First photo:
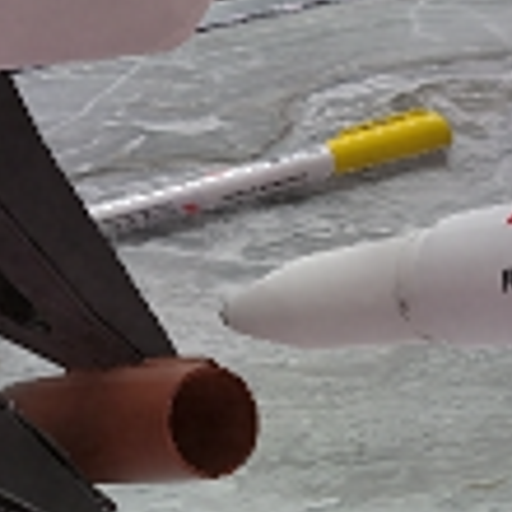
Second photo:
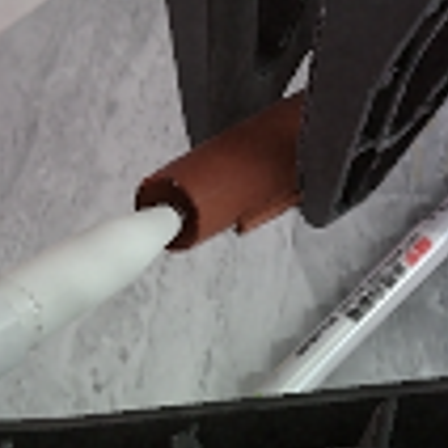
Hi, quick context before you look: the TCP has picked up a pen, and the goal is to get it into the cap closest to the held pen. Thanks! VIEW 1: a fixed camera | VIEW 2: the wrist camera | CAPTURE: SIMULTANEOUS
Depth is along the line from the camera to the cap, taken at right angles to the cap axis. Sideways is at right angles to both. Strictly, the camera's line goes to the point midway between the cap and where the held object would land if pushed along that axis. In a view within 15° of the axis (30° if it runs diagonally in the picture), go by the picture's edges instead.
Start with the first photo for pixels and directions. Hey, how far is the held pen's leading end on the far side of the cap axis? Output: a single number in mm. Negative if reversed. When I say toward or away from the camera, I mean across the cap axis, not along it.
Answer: -2.3
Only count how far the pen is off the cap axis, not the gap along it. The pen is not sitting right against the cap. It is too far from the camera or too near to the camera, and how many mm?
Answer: Too near to the camera, by 2.3 mm.
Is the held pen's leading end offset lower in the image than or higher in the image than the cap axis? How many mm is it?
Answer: 9.5 mm higher
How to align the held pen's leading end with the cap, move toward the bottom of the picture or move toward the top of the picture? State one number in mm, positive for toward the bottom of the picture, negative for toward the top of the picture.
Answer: +9.5
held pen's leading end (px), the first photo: (225, 315)
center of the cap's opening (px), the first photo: (213, 421)
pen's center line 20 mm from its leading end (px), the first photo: (366, 295)
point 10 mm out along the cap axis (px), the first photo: (274, 418)
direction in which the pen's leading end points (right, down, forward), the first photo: [-0.57, 0.05, 0.82]
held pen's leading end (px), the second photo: (181, 212)
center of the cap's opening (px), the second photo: (166, 214)
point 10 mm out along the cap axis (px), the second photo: (115, 243)
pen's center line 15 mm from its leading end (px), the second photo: (97, 262)
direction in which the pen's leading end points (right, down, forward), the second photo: [0.66, -0.39, 0.64]
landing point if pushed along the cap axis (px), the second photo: (218, 190)
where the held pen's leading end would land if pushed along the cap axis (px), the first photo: (181, 322)
